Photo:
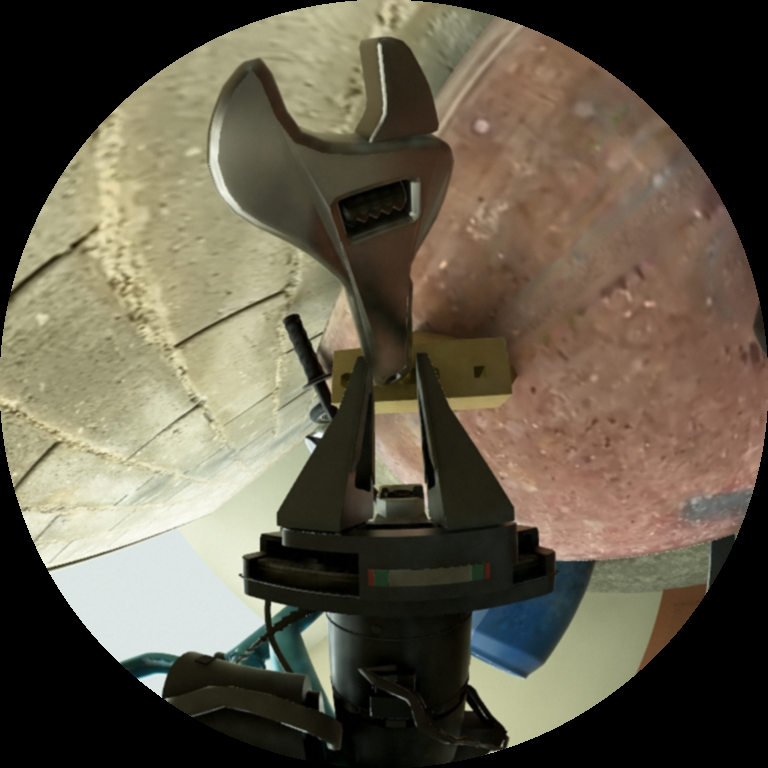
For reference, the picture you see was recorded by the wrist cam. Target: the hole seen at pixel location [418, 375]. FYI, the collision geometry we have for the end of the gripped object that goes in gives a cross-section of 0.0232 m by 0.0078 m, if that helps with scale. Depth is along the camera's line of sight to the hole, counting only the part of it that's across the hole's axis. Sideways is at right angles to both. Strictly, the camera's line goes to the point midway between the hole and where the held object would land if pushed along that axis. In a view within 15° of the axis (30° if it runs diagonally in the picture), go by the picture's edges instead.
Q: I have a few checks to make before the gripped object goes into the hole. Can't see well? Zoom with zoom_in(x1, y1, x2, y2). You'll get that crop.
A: zoom_in(280, 260, 460, 440)
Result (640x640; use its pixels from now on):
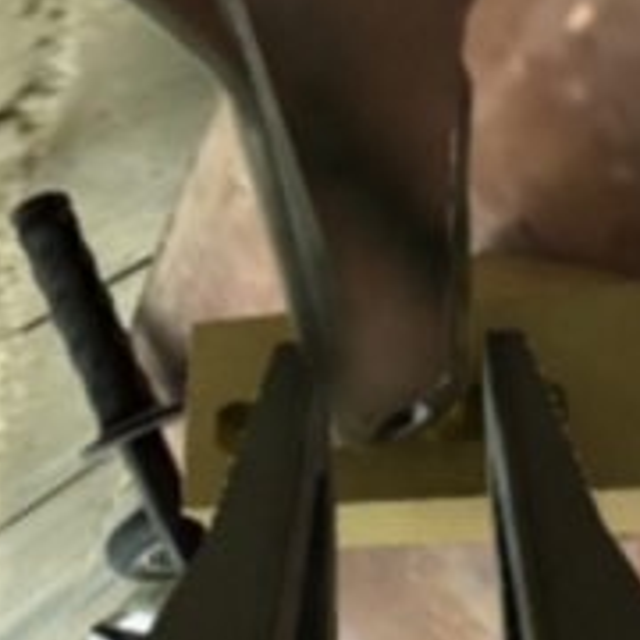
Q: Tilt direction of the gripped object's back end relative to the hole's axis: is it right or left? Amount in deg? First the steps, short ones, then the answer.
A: Leading end at (403, 424)
50 mm back along its center line: (384, 300)
If it were straight, that would be at (328, 312)
The difference has a component of 55.8 px right
At about 8.18 px/mm, that's 55.8 / 8.18 = 6.8 mm
Its back end leans asin(6.8 / 50) = 8° that way, so its leading end points left
Answer: right, 8°
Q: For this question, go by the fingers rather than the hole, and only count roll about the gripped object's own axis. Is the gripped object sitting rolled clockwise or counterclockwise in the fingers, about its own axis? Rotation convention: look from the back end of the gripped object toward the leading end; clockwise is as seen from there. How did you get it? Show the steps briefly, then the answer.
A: Across its leading end, its midline runs from (378, 435) to (427, 412)
Square in the fingers, that would run from (376, 425) to (430, 422)
So it's rolled about 23° counterclockwise
Answer: counterclockwise
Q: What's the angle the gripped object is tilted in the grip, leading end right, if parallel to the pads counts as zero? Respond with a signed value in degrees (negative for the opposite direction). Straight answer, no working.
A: -1
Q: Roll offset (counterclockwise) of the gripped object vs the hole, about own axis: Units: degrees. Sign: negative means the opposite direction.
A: +25
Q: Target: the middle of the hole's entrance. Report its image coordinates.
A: (492, 411)
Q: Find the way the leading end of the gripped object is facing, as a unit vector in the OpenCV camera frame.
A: [0.08, 0.28, 0.96]
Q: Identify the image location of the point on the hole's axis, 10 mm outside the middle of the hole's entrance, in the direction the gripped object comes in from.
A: (487, 393)
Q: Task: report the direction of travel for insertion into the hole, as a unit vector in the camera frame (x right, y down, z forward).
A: [0.22, 0.26, 0.94]
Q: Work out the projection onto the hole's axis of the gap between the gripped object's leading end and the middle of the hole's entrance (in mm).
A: 1.1 mm
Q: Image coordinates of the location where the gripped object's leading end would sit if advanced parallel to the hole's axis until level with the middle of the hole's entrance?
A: (404, 425)
